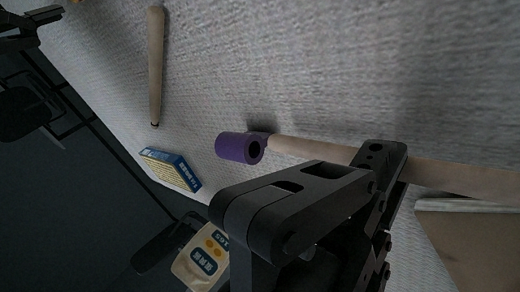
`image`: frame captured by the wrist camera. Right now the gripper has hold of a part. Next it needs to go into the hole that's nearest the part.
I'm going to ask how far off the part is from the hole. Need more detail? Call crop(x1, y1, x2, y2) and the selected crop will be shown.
crop(230, 100, 330, 200)
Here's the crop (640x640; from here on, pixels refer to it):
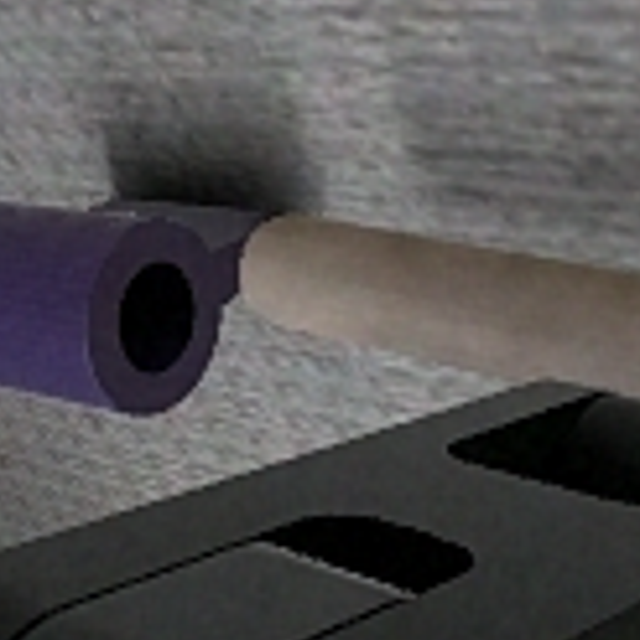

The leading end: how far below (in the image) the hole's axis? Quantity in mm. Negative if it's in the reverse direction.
-9.4

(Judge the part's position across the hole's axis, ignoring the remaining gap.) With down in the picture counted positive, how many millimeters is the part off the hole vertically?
-9.4 mm

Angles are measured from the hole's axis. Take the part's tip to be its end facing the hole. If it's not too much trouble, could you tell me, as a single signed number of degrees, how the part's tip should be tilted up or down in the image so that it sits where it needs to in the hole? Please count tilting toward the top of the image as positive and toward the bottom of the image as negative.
-3°

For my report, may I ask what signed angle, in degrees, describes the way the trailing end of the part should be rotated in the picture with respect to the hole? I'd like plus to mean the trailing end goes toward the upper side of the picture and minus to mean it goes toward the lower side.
+3°

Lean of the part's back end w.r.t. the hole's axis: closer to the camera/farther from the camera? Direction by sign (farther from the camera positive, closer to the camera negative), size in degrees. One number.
-4

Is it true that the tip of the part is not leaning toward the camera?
Yes

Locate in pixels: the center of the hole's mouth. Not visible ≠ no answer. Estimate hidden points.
(157, 317)

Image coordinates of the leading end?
(264, 264)

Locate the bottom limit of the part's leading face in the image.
(256, 310)

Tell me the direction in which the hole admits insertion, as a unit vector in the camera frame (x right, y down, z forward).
[-0.75, -0.11, 0.66]

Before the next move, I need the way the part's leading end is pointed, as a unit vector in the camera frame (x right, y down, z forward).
[-0.69, -0.15, 0.71]

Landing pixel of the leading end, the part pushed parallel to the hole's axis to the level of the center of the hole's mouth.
(155, 251)

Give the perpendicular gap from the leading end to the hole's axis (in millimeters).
9.7 mm
